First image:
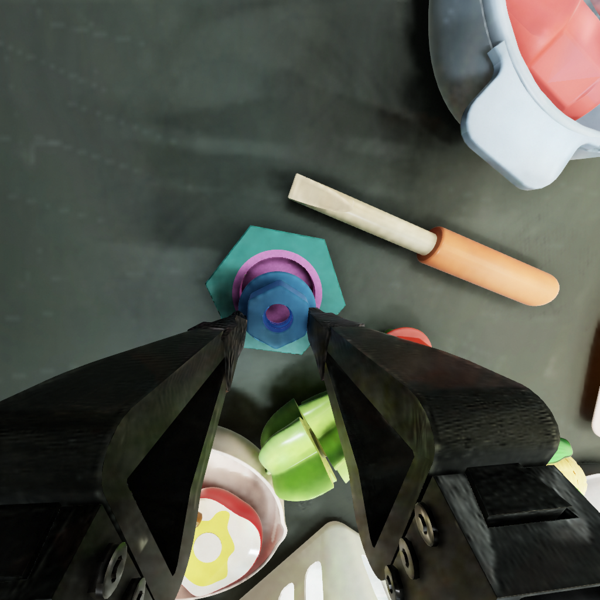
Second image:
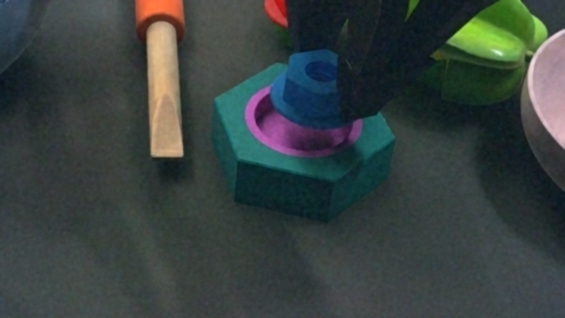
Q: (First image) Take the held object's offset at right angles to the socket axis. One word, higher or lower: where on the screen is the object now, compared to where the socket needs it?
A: lower
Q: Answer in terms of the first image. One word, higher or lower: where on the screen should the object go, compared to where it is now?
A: higher
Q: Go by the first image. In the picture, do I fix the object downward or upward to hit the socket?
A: Fix it upward in the picture.
